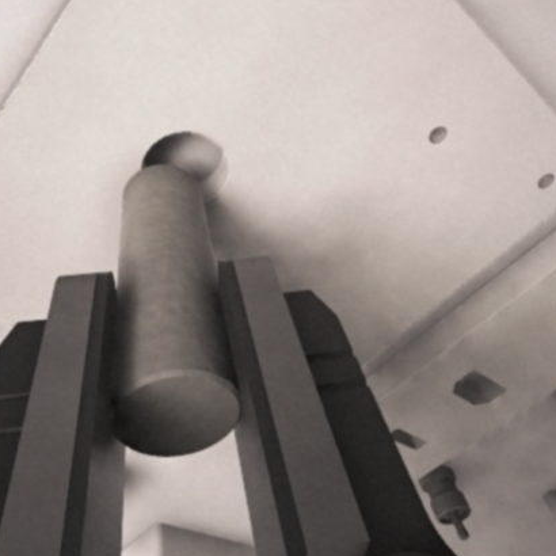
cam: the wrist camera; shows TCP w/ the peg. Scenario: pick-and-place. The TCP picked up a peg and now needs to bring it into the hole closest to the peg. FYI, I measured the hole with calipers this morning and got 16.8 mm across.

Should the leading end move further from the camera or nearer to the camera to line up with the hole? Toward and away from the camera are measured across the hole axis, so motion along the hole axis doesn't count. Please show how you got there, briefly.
Leading end at [162, 198], hole at [185, 172]
Gap along the axis ≈ 0.4 mm
Pushed straight in, it lands at [162, 197]
Its miss has a component of 23.0 px further from the camera
Scale that way ≈ 4.35 px/mm
Offset = 23.0 / 4.35 = 5.3 mm
Answer: Nearer

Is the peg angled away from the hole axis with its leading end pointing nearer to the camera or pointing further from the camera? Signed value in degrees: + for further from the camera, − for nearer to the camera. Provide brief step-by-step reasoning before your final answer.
If it were straight, the peg would be seen about 33° from end-on
It's seen about 31° from end-on
Its tail end leans 33 - 31 = 2° nearer to the camera, so its leading end points further from the camera
Answer: 2

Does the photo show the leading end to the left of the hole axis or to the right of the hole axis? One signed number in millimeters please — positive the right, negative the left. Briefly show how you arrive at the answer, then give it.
Leading end at [162, 198], hole at [185, 172]
Gap along the axis ≈ 0.4 mm
Pushed straight in, it lands at [162, 197]
Its miss has a component of 25.1 px to the left
Scale that way ≈ 5.1 px/mm
Offset = 25.1 / 5.1 = 4.9 mm
Answer: -4.9

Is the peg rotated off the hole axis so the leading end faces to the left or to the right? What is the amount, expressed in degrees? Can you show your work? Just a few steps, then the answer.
Leading end at [162, 198]
30 mm back along its center line: [169, 303]
If it were straight, that would be at [166, 306]
The difference has a component of 3.2 px to the right
At about 6.81 px/mm, that's 3.2 / 6.81 = 0.5 mm
Its tail end leans asin(0.5 / 30) = 1° that way, so its leading end points to the left
Answer: 1 degree left
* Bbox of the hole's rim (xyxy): [141, 132, 228, 208]
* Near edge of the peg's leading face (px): [159, 163]
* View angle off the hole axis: 30 degrees
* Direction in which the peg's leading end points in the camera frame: [-0.14, -0.51, 0.85]
